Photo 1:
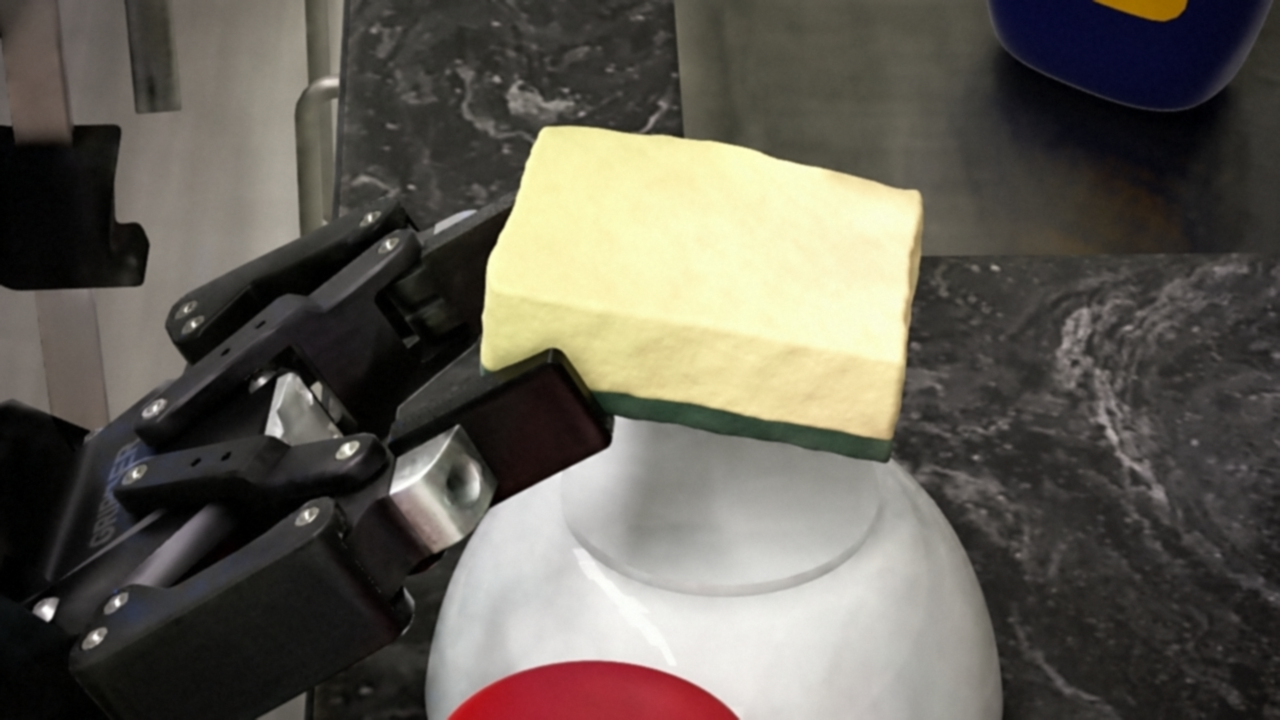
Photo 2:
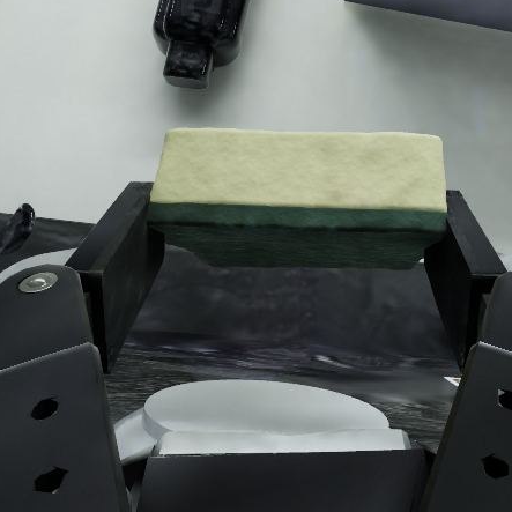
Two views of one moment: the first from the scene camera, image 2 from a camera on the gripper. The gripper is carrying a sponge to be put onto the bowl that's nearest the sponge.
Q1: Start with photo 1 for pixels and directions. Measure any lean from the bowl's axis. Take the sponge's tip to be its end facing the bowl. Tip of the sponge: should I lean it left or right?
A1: Right.
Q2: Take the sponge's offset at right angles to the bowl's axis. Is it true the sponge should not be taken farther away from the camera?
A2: No
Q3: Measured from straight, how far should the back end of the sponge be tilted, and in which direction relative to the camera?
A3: 4°, toward the camera
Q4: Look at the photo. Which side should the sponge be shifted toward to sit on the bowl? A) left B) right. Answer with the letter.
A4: B
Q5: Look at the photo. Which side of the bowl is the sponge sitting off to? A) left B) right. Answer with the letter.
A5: A
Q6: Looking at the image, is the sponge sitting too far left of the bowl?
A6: Yes
